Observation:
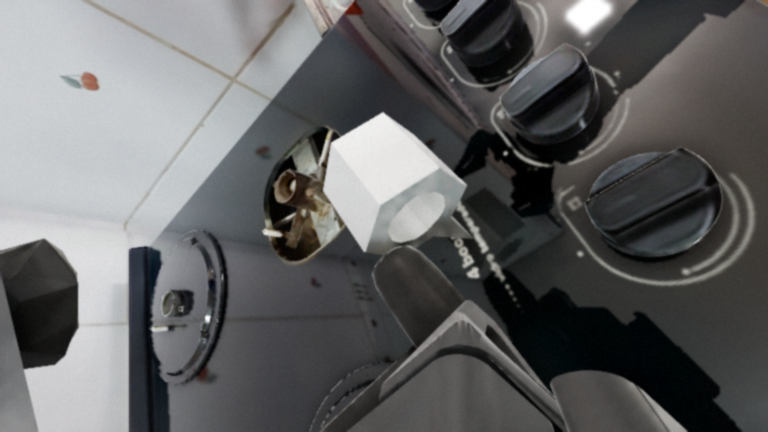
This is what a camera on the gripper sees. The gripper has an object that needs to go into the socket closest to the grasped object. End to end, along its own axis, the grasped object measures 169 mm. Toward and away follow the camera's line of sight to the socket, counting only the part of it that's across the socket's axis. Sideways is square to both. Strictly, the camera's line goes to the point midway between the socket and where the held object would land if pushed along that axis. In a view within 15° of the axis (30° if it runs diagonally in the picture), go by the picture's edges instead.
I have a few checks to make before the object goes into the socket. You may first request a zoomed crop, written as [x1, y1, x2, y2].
[270, 110, 500, 340]
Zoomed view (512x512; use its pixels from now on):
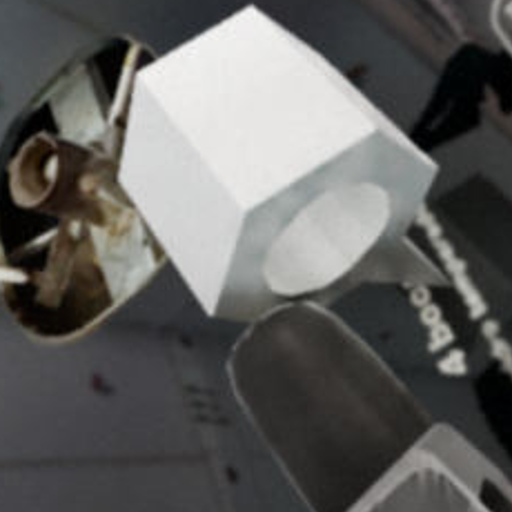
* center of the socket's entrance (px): (328, 241)
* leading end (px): (264, 326)
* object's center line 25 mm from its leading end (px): (345, 431)
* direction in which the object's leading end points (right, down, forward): [-0.59, -0.71, 0.38]
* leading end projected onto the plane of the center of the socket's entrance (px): (253, 312)
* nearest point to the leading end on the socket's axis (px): (339, 255)
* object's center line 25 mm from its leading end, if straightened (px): (337, 430)

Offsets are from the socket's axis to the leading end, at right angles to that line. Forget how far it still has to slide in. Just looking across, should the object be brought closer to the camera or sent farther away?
closer

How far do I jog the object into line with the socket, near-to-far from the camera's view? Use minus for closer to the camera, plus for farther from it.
-4.0 mm

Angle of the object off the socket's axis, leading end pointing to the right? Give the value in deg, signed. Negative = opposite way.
-1

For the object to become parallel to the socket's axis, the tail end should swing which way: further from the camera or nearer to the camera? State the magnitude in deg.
nearer, 11°

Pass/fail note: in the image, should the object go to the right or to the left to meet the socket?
To the right

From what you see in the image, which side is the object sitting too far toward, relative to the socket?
The left
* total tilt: 11°
